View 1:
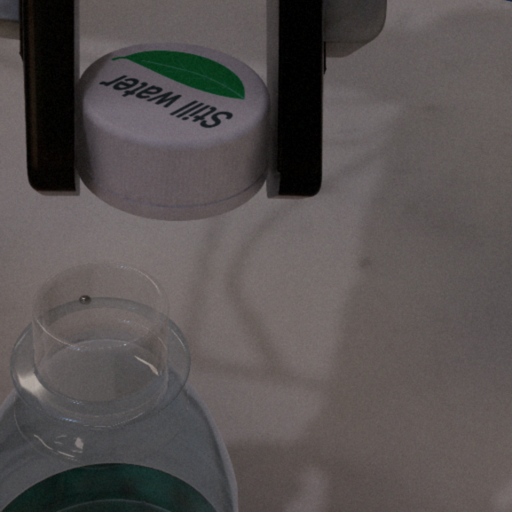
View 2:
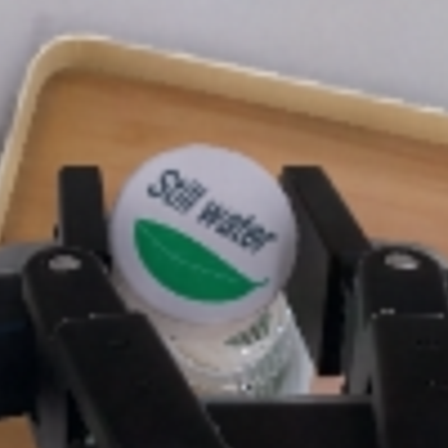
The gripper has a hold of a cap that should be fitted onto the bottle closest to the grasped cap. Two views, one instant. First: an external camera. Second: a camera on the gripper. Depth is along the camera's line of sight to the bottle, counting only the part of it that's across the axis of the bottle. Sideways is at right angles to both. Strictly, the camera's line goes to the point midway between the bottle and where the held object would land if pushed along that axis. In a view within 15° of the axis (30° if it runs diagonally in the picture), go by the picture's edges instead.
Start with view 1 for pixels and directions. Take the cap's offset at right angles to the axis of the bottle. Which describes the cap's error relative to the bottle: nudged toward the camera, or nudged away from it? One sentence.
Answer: It's nudged away from the camera.
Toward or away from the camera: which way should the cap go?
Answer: Toward the camera
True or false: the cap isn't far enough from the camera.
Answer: False
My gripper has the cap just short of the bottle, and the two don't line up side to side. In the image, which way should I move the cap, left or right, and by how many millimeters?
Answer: Left, 13 mm
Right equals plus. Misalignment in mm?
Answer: 13 mm
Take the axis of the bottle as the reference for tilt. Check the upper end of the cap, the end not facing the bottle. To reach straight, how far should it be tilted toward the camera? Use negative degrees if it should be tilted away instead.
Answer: 2°
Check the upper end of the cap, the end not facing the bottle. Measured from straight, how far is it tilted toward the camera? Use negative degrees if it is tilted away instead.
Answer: -2°
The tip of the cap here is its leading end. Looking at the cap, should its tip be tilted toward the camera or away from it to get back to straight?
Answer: away
